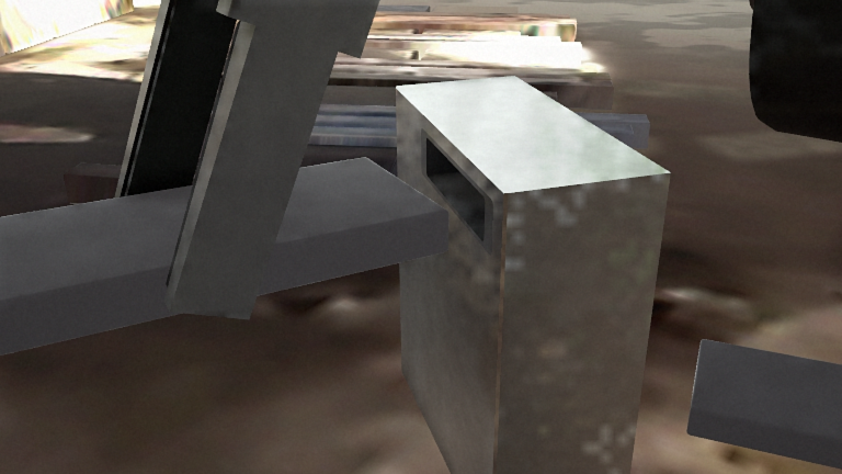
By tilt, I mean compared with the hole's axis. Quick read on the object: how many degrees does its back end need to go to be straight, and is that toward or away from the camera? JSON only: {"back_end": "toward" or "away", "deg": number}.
{"back_end": "away", "deg": 11}
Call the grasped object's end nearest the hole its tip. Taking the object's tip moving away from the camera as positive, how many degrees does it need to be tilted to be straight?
-11°
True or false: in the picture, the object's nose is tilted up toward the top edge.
True
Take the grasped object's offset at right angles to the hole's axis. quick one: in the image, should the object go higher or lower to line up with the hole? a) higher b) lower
a
